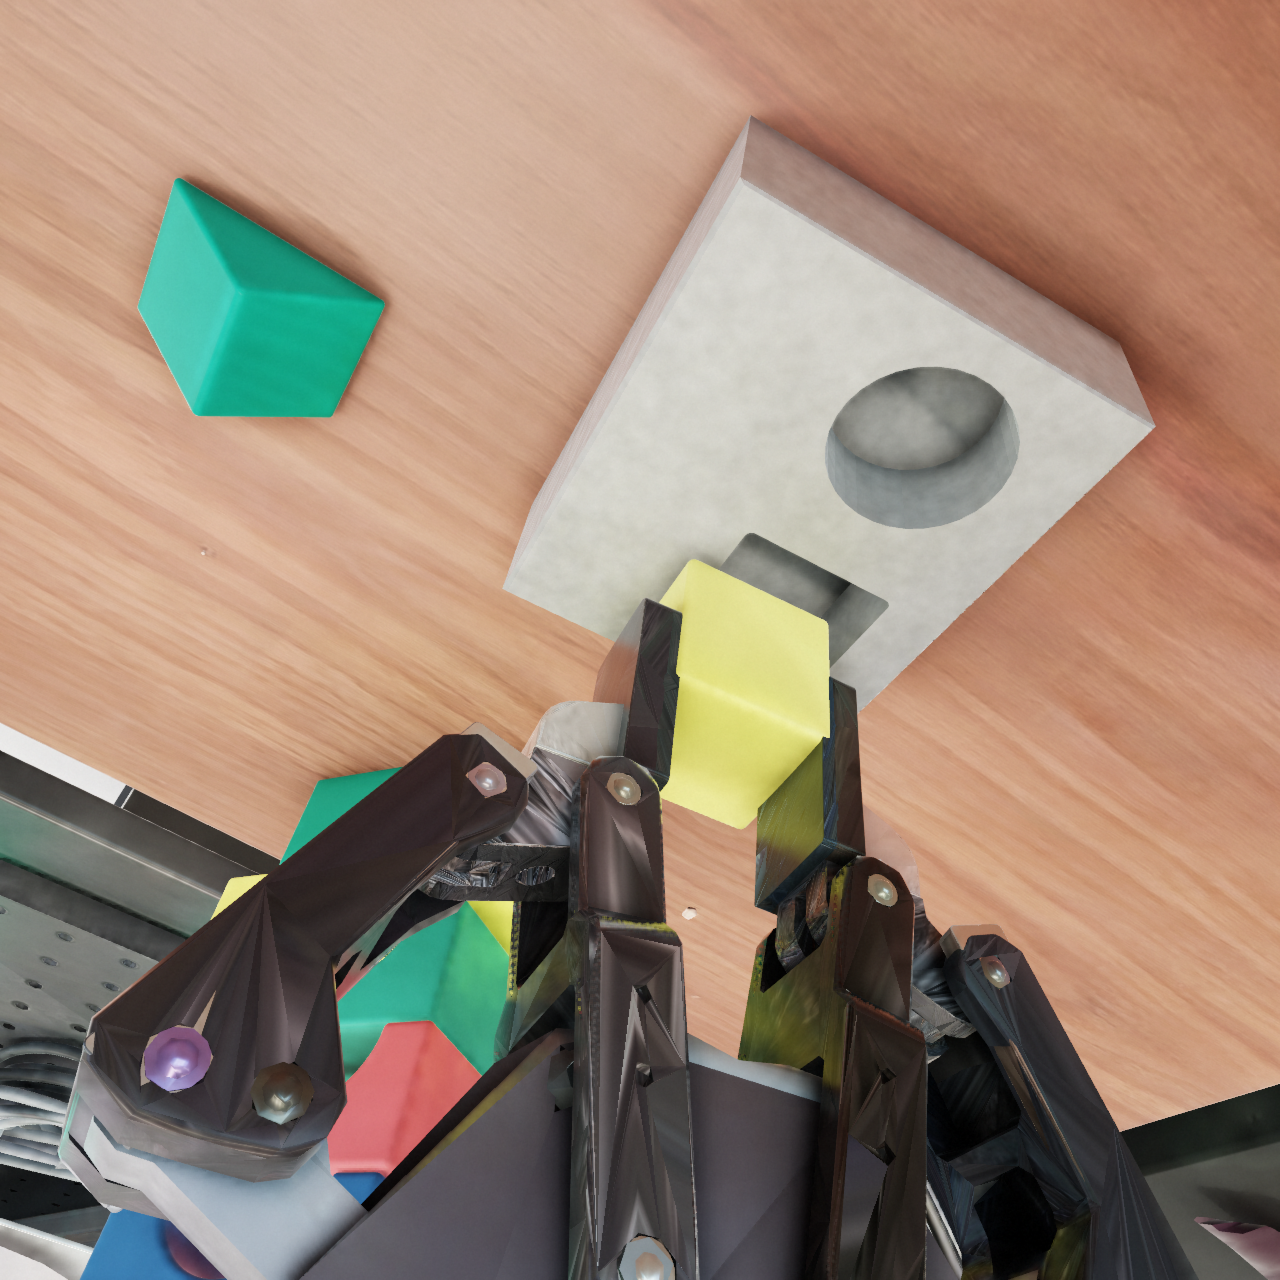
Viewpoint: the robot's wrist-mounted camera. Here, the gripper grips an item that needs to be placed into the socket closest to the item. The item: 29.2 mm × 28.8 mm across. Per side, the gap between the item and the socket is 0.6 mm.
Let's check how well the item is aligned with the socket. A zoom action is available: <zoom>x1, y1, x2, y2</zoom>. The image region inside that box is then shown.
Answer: <zoom>400, 400, 990, 990</zoom>
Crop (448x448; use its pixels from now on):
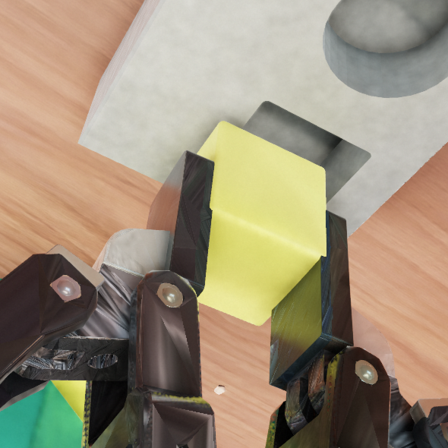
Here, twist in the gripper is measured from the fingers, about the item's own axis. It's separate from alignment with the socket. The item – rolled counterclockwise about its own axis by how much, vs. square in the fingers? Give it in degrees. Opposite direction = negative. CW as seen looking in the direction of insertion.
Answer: -1.1
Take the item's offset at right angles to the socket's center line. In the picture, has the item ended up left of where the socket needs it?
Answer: Yes
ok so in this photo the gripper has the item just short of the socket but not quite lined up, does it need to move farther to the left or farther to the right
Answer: farther to the right
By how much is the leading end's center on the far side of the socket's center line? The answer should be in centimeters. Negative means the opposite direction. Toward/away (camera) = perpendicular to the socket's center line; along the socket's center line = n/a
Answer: 0.35
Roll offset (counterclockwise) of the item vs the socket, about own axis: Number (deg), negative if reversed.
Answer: 0.7
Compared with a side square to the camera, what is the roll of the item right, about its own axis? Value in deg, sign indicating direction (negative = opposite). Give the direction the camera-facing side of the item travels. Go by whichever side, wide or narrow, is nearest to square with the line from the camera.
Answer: 25.9
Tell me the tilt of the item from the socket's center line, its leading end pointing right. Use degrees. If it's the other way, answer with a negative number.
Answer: -0.7
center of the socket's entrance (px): (284, 168)
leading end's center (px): (244, 181)
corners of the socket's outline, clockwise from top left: (264, 98), (373, 154), (302, 228), (201, 180)
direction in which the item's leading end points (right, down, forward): [0.12, -0.68, 0.73]
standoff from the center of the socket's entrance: 0.19 cm
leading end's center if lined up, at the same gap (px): (284, 173)
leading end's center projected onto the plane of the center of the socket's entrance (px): (244, 175)
